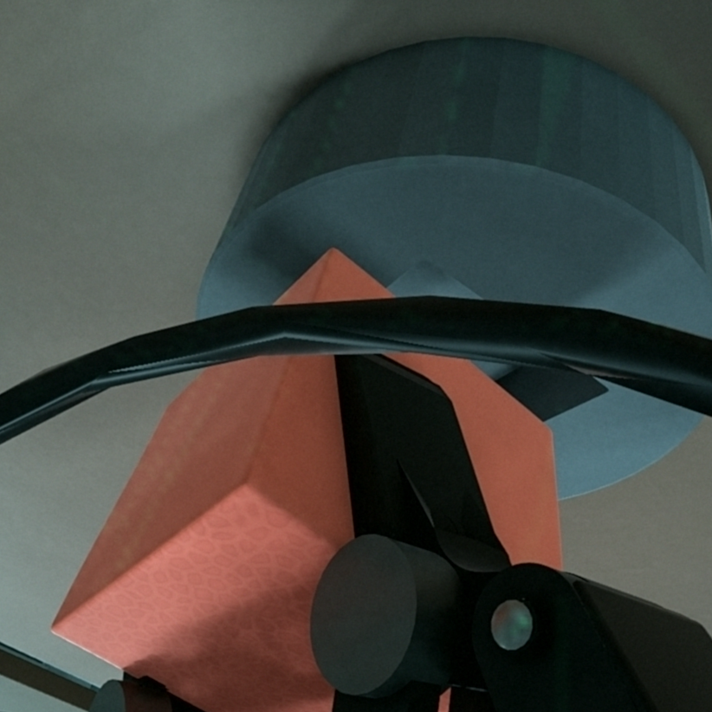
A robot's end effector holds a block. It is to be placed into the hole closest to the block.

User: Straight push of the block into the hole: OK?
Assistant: Not yet. Swing the block's rear end 12.0 degrees away from the camera, pivoting on its leading end. Roll it 3.4 degrees counterclockwise, as seen from its rear end. Move the block 18.8 mm right and 22.0 mm away from the camera. Then guide it straight in.

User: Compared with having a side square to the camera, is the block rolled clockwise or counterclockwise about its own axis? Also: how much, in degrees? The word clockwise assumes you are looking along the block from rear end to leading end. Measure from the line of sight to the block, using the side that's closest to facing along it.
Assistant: clockwise, 32.3 degrees

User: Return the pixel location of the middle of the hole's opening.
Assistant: (433, 382)

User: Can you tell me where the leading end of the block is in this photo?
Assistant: (347, 417)

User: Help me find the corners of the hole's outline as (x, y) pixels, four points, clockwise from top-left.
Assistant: (280, 375), (425, 253), (611, 390), (439, 470)

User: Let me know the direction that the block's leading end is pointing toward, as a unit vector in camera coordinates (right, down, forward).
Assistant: [0.21, -0.69, 0.69]

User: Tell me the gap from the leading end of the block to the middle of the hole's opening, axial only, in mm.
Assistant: 32.3 mm

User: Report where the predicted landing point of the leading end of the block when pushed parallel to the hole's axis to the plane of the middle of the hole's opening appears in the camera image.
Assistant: (372, 313)
